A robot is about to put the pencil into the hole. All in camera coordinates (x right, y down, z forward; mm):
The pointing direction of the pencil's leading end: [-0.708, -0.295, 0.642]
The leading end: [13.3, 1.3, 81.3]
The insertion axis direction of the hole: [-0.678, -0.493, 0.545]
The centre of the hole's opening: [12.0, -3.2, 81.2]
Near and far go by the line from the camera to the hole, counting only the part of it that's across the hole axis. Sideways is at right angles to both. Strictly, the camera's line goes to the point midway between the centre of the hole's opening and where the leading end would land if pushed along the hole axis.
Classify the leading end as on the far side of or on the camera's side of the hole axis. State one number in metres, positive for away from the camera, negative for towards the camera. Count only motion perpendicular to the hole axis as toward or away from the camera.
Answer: 0.002

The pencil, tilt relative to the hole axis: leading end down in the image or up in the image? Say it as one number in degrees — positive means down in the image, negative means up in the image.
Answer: 11

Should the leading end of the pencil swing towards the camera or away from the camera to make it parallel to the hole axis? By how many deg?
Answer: Towards, 7°

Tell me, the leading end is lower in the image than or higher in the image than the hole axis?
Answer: Lower
